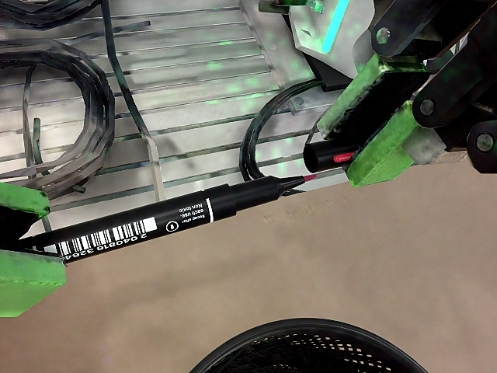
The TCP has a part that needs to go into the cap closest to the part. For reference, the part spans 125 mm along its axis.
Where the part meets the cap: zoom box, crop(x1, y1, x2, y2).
crop(220, 100, 380, 260)
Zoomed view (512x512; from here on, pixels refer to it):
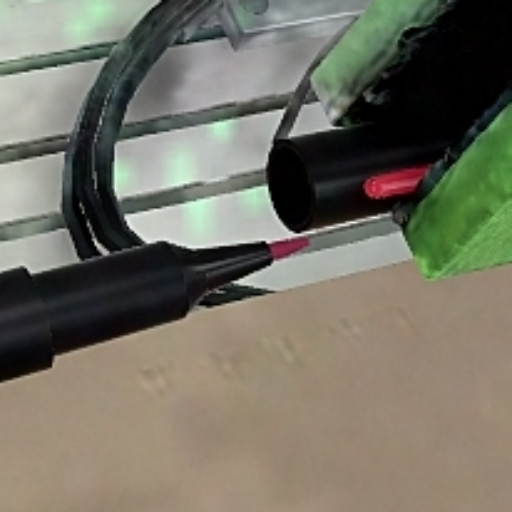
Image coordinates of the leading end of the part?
(309, 241)
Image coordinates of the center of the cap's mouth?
(289, 186)
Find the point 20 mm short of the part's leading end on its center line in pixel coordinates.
(136, 289)
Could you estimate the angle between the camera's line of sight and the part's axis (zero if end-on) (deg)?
67
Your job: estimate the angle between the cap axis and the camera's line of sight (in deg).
62
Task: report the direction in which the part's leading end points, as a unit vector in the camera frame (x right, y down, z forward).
[0.93, -0.26, 0.25]
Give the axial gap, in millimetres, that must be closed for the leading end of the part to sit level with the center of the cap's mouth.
2.9 mm
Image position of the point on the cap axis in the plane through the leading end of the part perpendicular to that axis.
(267, 190)
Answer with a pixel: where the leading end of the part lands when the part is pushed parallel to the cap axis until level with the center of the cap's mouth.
(333, 236)
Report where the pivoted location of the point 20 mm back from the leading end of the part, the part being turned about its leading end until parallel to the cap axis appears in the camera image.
(139, 279)
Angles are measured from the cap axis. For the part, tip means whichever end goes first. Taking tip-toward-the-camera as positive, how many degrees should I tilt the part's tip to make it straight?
-5 degrees
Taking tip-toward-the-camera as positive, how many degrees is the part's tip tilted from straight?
5 degrees
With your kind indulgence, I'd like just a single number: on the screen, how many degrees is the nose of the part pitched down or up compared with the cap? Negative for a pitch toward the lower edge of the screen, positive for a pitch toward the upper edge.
+3°
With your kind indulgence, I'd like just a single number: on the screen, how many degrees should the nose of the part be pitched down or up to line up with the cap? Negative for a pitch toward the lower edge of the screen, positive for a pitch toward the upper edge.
-3°
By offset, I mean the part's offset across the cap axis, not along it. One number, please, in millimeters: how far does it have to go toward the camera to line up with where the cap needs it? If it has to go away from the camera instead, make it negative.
-7.2 mm
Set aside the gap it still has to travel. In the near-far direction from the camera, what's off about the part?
It's too near the camera.
